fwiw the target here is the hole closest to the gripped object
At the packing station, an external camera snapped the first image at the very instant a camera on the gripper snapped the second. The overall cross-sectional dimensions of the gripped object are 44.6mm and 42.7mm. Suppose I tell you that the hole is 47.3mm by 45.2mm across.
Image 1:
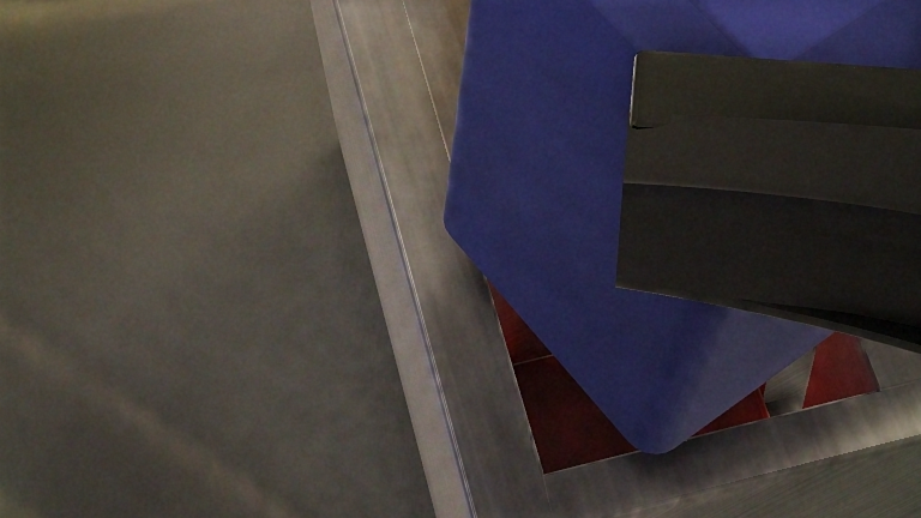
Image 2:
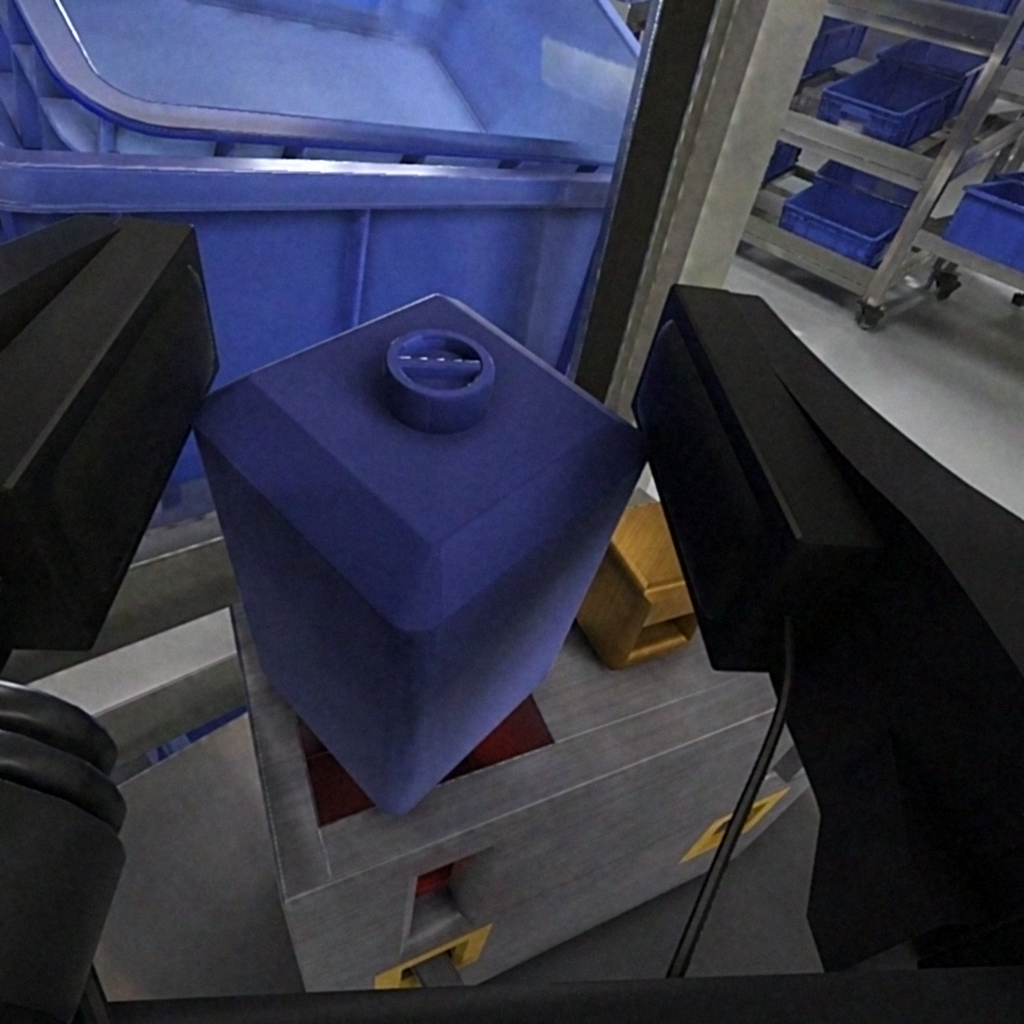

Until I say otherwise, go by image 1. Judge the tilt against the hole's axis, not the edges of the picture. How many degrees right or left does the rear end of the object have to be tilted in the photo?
7° left.
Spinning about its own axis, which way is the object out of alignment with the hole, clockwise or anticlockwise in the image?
It's out anticlockwise.
